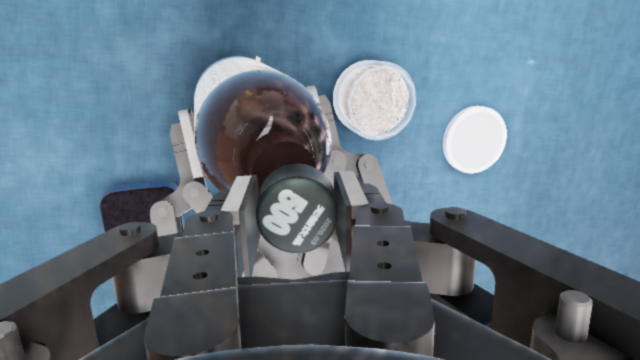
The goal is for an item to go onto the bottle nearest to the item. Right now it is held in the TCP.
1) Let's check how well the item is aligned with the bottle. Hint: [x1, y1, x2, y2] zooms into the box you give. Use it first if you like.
[180, 110, 350, 280]
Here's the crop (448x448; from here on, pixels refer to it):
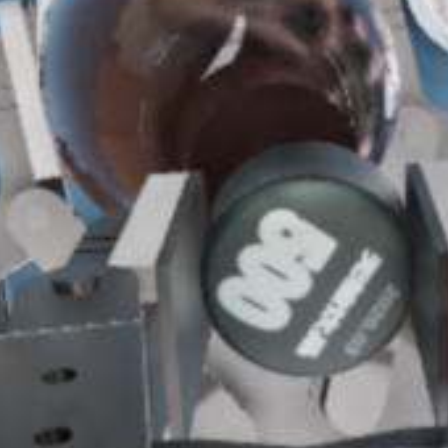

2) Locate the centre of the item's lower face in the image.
(308, 237)

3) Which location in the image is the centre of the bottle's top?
(276, 167)

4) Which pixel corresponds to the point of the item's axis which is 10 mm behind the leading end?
(308, 265)

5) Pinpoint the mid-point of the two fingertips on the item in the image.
(308, 254)

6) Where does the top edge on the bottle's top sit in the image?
(274, 82)

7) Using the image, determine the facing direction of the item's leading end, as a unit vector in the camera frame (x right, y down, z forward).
[-0.05, -0.32, 0.94]

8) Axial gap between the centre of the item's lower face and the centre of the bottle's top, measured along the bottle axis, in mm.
5.1 mm

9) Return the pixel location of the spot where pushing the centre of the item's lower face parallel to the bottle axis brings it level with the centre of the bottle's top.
(301, 225)

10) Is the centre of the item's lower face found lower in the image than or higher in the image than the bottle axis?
lower

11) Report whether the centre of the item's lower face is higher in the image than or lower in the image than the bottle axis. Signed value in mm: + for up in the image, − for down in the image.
-9.0

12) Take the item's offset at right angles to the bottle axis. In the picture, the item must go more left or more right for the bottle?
More left

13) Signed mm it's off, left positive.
-3.4 mm

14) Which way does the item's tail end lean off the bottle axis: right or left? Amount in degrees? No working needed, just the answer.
12 deg left

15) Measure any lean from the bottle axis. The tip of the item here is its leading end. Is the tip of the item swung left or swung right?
It's swung right.
